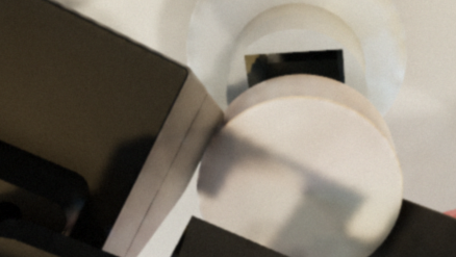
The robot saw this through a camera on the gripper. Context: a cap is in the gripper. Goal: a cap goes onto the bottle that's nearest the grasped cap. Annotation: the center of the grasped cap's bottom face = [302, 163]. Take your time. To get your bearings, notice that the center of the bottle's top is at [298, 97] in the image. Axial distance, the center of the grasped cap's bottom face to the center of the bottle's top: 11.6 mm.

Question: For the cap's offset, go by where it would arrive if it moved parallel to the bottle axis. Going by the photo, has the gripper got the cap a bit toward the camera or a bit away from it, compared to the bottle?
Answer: A bit away from the camera, 10.5 mm.

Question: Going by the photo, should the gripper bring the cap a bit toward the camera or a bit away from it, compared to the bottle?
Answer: A bit toward the camera, 10.5 mm.

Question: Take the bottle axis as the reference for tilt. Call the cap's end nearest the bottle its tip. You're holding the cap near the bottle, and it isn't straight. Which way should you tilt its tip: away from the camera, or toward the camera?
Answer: toward

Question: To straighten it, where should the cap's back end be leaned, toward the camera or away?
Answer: It should be leaned away from the camera.
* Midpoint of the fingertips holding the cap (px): [302, 173]
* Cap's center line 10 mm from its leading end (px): [302, 184]
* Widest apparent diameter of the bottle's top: 143 px
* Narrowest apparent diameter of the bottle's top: 129 px
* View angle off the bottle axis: 23 deg
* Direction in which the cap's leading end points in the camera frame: [-0.10, -0.38, 0.92]
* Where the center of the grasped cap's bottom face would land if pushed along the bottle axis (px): [303, 139]
